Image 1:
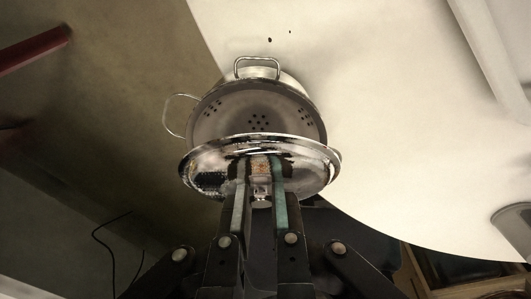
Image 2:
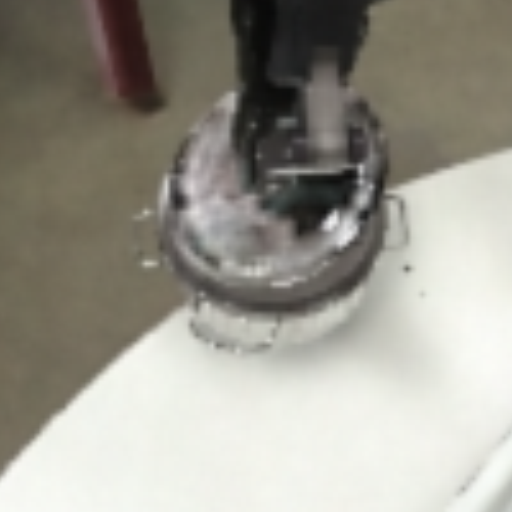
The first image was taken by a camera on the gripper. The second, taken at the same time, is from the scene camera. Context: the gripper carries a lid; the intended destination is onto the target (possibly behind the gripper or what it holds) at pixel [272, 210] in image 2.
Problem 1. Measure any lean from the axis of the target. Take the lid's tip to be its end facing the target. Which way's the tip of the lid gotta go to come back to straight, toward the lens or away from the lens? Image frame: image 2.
Toward
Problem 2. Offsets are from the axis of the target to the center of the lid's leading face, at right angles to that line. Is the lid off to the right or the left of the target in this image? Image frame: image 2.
The right
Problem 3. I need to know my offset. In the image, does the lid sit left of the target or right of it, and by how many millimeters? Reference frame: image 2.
Right of it, 2 mm
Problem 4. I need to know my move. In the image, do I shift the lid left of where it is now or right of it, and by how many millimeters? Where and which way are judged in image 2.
Left of it, 2 mm
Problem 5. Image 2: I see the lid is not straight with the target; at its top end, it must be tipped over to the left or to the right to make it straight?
It must be tipped to the right.
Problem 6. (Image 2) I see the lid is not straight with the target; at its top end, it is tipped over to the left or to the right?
It is tipped to the left.
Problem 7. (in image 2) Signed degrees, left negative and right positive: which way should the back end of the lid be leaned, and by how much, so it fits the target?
+21°
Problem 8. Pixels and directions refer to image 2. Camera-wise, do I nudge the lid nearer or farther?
farther
